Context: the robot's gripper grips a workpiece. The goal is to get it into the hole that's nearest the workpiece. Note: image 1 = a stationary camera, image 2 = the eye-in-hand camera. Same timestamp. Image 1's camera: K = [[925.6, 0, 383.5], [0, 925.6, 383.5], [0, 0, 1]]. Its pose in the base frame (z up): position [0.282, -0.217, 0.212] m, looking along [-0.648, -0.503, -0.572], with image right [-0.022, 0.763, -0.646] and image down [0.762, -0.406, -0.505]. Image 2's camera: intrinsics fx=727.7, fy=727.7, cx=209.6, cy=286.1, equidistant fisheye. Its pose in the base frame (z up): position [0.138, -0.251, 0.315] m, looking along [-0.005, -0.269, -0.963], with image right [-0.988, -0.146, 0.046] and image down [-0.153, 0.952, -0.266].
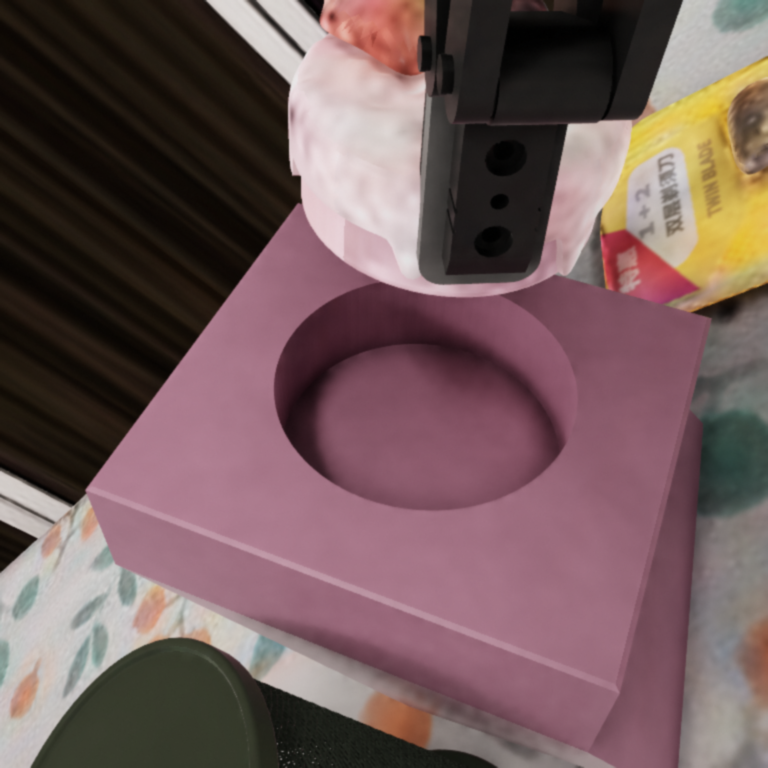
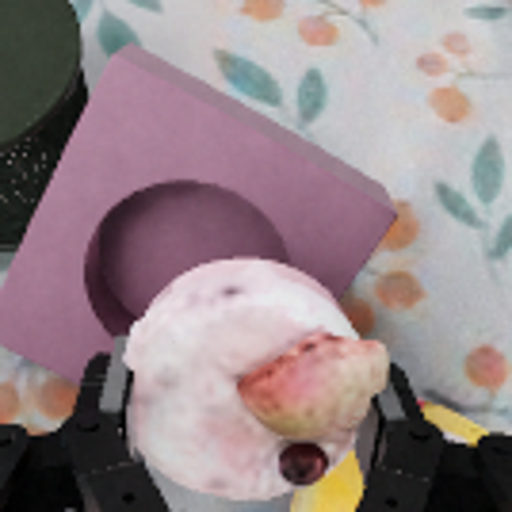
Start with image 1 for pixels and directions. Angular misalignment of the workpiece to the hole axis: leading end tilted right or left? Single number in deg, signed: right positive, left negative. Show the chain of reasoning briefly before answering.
Leading end at (447, 201)
10 mm back along its center line: (452, 162)
If it were straight, that would be at (450, 162)
The difference has a component of 1.9 px right
At about 4.88 px/mm, that's 1.9 / 4.88 = 0.4 mm
Its back end leans asin(0.4 / 10) = 2° that way, so its leading end points left
=> -2
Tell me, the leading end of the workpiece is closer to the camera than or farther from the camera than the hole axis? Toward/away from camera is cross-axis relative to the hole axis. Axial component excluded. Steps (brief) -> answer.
Image 1: leading end at (447, 201), hole at (425, 382)
Image 2: leading end at (245, 352), hole at (186, 281)
Let g be the gap along the axis, d the offset away from image 1's camera, and s the offset to the right in image 1
s ≈ 1.4 mm
In image 1 it looks 38.7 mm out along the axis: 0.65 g + 0.76 d = 38.7
In image 2 it looks 20.7 mm across the axis (right is positive): 1.0 d - 0.01 s = 20.7
Solving: g = 35.3 mm, d = 20.7 mm
=> farther
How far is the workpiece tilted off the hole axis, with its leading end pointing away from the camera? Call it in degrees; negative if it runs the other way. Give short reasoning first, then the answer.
Leading end at (447, 201)
10 mm back along its center line: (452, 162)
If it were straight, that would be at (450, 162)
The difference has a component of 0.6 px farther from the camera
At about 2.95 px/mm, that's 0.6 / 2.95 = 0.2 mm
Its back end leans asin(0.2 / 10) = 1° that way, so its leading end points closer to the camera
=> -1
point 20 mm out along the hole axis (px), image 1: (430, 320)
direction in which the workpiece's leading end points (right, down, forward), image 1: [-0.06, 0.66, 0.75]
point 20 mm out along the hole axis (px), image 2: (180, 308)
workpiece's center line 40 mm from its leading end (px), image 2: (243, 442)
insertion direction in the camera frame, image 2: [0.06, -0.43, 0.90]
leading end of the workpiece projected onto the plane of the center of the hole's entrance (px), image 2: (247, 298)
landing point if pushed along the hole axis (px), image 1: (436, 317)
